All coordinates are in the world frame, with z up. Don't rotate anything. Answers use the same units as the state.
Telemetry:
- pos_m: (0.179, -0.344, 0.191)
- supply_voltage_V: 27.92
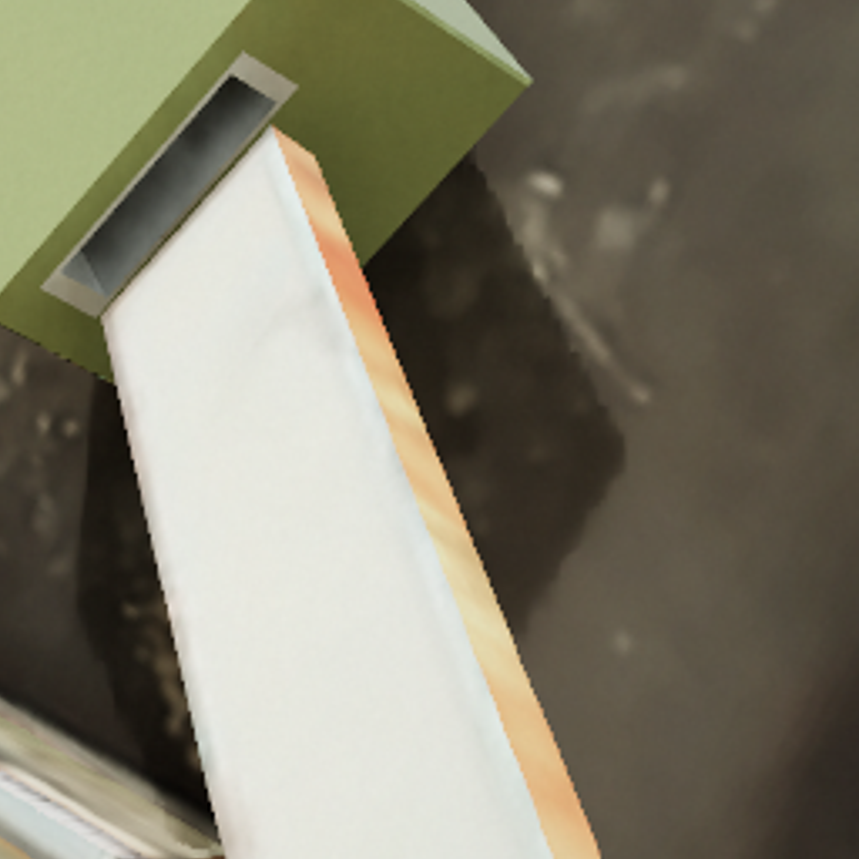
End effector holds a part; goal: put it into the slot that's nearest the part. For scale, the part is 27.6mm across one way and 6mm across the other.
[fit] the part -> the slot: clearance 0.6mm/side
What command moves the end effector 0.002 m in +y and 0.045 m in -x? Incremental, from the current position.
(-0.045, 0.002, 0.000)
